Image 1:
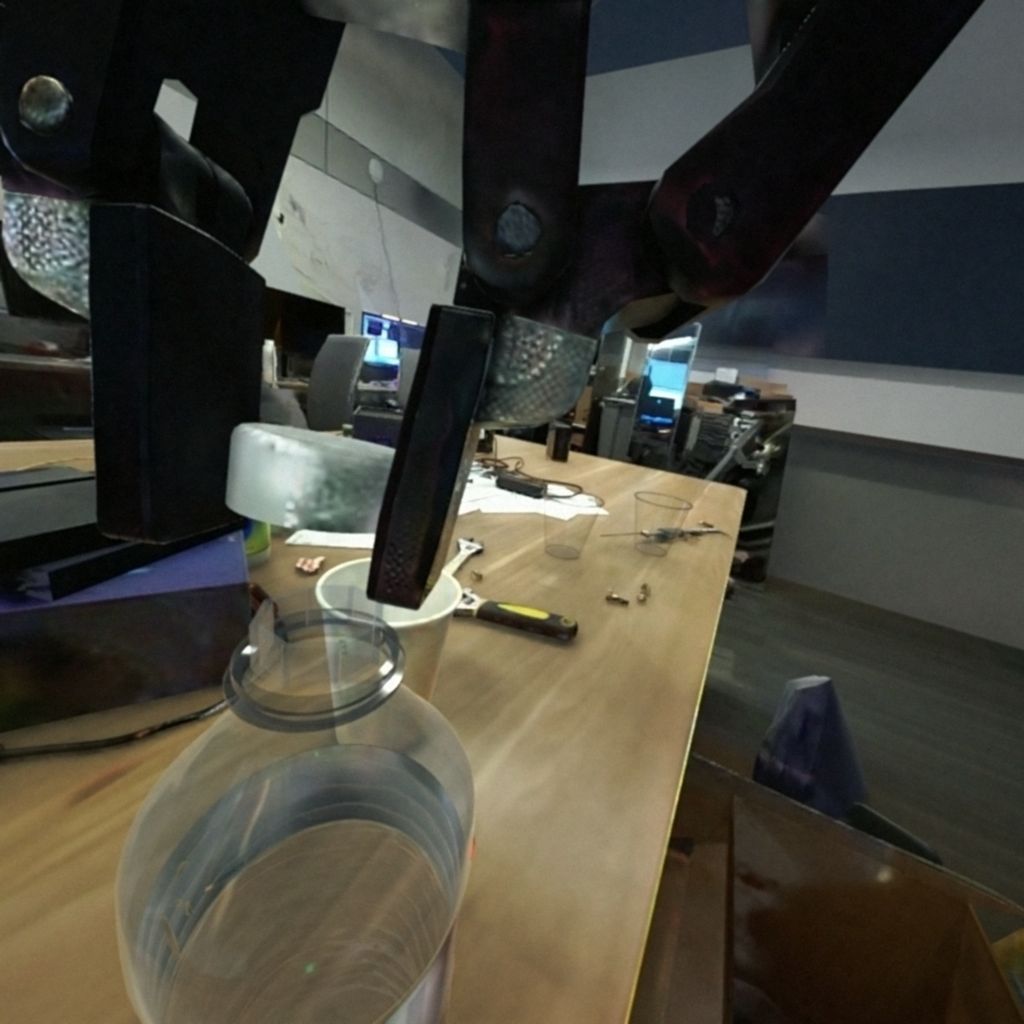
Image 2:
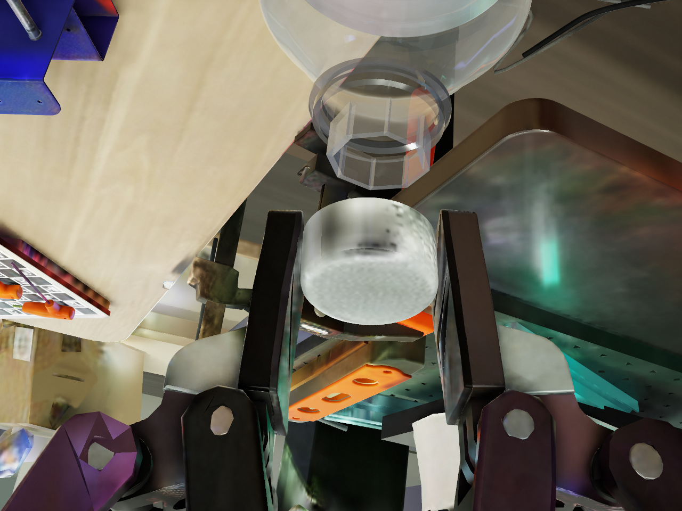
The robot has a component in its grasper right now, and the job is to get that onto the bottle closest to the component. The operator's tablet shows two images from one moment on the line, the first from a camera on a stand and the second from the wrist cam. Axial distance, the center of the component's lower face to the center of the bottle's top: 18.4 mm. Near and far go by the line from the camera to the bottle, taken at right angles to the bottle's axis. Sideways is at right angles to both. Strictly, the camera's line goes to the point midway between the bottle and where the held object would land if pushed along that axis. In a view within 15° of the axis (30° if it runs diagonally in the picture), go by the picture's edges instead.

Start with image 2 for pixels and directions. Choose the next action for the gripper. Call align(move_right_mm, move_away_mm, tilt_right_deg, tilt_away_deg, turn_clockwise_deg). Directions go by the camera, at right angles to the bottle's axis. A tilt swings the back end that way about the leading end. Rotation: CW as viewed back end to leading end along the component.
align(0.3, -0.1, -4, 8, 0)
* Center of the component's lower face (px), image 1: (321, 510)
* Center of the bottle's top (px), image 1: (322, 612)
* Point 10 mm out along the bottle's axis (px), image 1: (323, 558)
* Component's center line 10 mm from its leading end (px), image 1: (331, 447)
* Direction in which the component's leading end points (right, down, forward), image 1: [-0.21, 0.97, 0.15]
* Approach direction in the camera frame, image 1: [-0.14, 0.95, 0.29]
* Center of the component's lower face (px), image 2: (369, 241)
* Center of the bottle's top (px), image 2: (377, 162)
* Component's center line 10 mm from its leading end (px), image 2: (368, 285)
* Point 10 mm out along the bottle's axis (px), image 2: (374, 204)
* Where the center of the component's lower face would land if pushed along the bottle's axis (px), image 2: (376, 162)
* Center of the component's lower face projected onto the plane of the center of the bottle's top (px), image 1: (320, 612)
